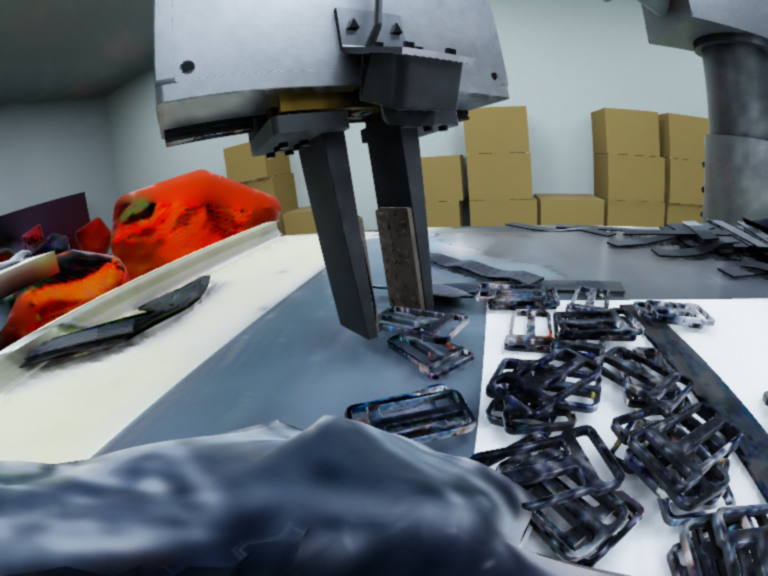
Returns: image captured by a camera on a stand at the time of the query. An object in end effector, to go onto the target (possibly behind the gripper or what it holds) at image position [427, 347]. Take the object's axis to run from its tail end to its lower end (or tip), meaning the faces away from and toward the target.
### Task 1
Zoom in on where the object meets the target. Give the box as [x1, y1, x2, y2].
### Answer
[340, 250, 540, 450]
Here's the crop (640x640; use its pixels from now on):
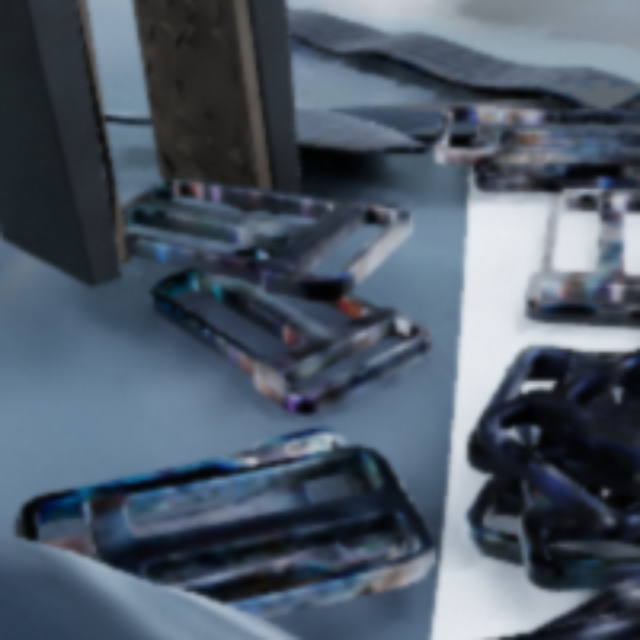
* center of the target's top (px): [279, 310]
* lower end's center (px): [247, 238]
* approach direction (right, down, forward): [0.10, 0.93, 0.34]
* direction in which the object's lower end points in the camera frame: [0.12, 0.94, 0.32]
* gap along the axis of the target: 10 mm
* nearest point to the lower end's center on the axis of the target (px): [275, 236]
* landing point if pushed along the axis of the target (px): [252, 312]
